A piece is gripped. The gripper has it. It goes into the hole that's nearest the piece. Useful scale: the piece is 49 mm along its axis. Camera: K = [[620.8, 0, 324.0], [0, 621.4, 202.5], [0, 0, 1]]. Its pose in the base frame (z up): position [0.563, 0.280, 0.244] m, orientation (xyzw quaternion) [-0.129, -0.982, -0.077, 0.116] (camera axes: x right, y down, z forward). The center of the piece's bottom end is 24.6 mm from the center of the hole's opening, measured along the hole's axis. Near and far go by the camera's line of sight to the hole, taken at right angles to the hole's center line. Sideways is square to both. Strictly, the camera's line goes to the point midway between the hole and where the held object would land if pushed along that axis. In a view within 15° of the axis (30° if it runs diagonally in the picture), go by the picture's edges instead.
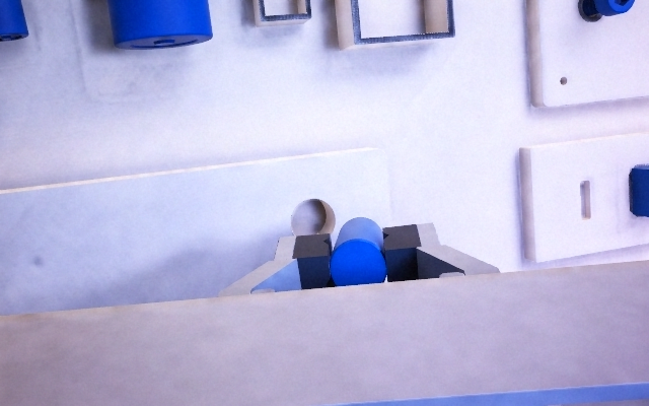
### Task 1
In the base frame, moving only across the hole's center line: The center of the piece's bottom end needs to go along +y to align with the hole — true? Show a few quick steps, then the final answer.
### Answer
Move down in the image ≈ 3.5 mm, along [0.73, 0.69, 0.00]
Move farther from the camera ≈ -10.8 mm, along [-0.69, 0.73, 0.00]
y: 3.5 × 0.69 + -10.8 × 0.73 = -5.5 mm
Final answer: No
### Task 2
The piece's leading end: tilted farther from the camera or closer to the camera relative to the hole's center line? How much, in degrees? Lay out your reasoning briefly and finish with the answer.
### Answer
Leading end at x=360, y=239
30 mm back along its center line: x=359, y=255
If it were straight, that would be at x=391, y=257
The difference has a component of 26.8 px closer to the camera
At about 3.15 px/mm, that's 26.8 / 3.15 = 8.5 mm
Its rear end leans asin(8.5 / 30) = 16° that way, so its leading end points farther from the camera
Final answer: 16° farther
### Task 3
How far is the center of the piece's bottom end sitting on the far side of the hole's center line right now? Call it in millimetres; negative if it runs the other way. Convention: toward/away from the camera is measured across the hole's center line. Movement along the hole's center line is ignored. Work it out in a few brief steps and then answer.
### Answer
Leading end at x=360, y=239, hole at x=313, y=221
Gap along the axis ≈ 24.6 mm
Pushed straight in, it lands at x=341, y=228
Its miss has a component of 27.2 px farther from the camera
Scale that way ≈ 2.53 px/mm
Offset = 27.2 / 2.53 = 10.8 mm
Final answer: 10.8
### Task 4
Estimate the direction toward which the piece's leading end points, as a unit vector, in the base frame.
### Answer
[-0.30, 0.10, -0.95]
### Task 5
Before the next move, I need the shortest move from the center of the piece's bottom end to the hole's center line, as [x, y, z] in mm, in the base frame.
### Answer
[9.9, -5.4, 0.0]
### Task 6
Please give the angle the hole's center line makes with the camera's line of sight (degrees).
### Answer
16
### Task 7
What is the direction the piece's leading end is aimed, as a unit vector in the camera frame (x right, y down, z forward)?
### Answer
[0.07, -0.10, 0.99]
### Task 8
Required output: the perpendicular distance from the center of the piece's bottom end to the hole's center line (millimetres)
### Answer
11.3
